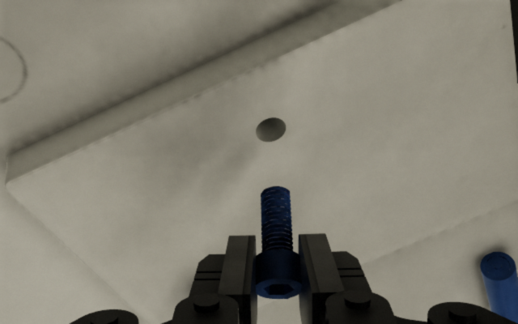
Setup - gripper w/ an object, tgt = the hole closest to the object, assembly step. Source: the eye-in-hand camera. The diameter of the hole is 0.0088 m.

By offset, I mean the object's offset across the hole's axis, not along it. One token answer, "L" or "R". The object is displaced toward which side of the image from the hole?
L
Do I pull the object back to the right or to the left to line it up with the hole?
right
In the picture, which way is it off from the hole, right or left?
left
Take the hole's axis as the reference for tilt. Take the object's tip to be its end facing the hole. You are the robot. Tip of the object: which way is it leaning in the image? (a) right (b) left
a
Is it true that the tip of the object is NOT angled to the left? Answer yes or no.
yes
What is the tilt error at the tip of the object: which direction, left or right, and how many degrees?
Right, 14.2°
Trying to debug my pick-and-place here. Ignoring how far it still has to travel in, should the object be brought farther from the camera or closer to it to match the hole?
Closer
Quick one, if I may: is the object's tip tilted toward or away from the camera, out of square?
Toward
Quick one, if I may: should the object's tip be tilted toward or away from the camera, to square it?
Away
